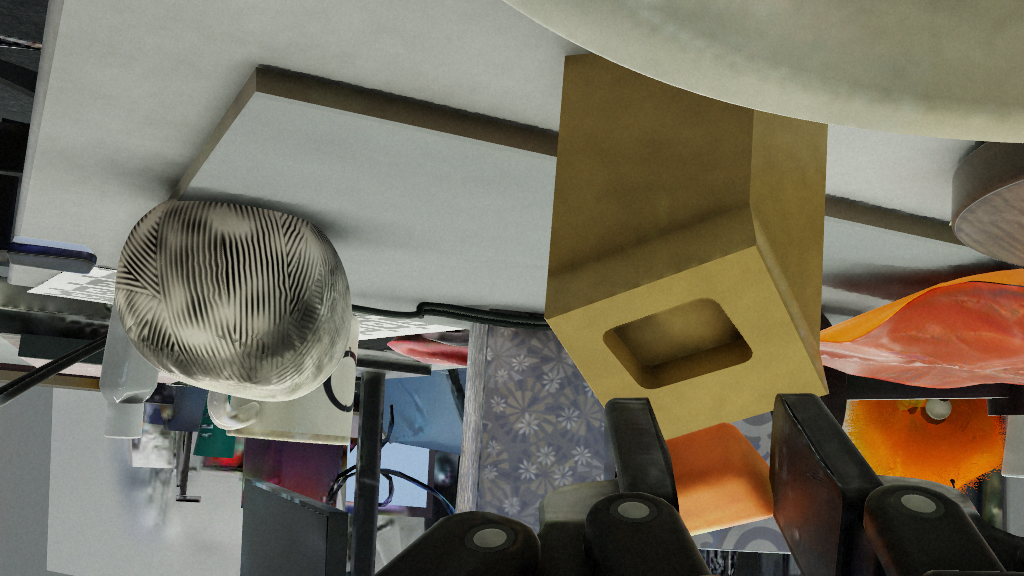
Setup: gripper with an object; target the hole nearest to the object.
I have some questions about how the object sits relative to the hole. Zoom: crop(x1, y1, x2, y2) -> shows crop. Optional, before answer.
crop(530, 260, 830, 560)
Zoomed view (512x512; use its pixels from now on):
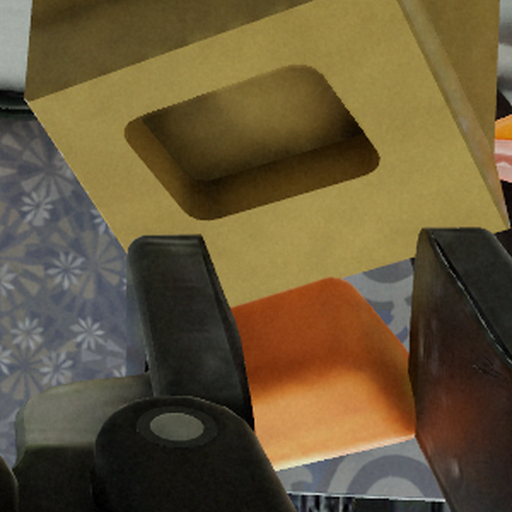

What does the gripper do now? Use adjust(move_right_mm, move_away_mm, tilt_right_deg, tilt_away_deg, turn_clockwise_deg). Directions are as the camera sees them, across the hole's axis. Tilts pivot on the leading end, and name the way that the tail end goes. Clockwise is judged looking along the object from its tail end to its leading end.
adjust(-2.2, 0.0, -1, -3, 0)
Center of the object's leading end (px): (286, 334)
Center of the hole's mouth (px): (251, 146)
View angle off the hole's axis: 42.1°
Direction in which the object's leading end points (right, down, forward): [0.06, -0.67, 0.74]
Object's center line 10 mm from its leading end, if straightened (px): (292, 408)
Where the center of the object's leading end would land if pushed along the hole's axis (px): (270, 145)
